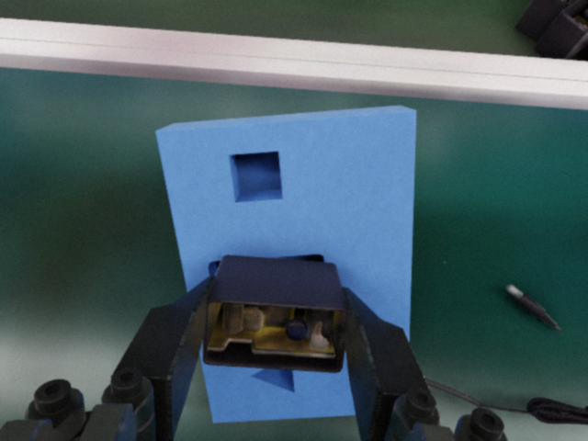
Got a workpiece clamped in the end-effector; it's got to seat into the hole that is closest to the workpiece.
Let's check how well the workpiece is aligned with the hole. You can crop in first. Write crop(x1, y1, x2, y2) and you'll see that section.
crop(190, 190, 400, 400)
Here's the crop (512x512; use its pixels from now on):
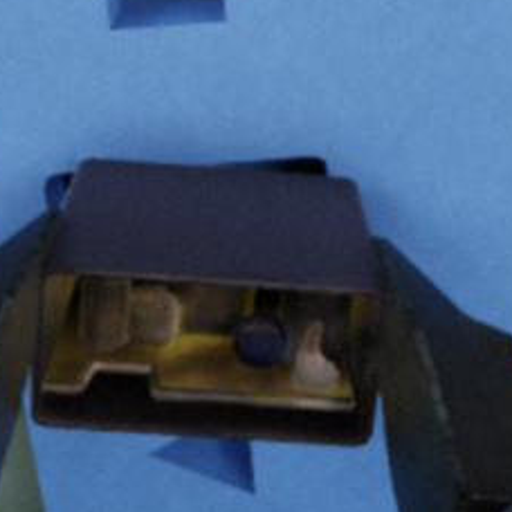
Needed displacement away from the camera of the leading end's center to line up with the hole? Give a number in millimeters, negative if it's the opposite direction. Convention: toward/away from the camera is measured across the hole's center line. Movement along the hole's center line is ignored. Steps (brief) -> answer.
Leading end at [213, 231], hole at [191, 233]
Gap along the axis ≈ 2.7 mm
Pushed straight in, it lands at [214, 224]
Its miss has a component of 11.6 px nearer to the camera
Scale that way ≈ 4.82 px/mm
Offset = 11.6 / 4.82 = 2.4 mm
=> 2.4
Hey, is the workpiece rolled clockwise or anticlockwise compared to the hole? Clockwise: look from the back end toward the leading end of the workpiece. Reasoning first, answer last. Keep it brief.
Across its leading end, its midline runs from [75, 221] to [350, 241]
Matched to the hole, that would run from [76, 242] to [351, 220]
So it's rolled about 10° clockwise
=> Clockwise
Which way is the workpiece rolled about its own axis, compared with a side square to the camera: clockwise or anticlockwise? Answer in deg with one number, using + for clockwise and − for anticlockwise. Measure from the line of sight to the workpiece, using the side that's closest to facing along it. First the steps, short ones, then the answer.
Across its leading end, its midline runs from [75, 221] to [350, 241]
Square to the camera, that would run from [74, 226] to [351, 237]
So it's rolled about 2° clockwise
=> 2
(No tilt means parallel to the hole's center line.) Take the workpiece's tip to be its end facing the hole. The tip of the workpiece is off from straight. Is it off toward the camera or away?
away
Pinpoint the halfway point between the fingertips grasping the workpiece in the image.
[215, 236]
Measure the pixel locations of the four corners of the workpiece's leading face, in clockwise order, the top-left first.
[77, 153], [359, 175], [342, 305], [72, 286]
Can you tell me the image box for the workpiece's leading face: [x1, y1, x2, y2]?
[72, 153, 359, 305]
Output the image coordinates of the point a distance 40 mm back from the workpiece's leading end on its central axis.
[208, 361]
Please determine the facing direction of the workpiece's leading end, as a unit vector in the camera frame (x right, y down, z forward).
[-0.02, -0.29, 0.96]
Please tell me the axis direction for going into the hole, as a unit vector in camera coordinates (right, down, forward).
[0.00, -0.35, 0.94]
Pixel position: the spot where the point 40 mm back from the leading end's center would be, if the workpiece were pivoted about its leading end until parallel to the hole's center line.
[201, 376]
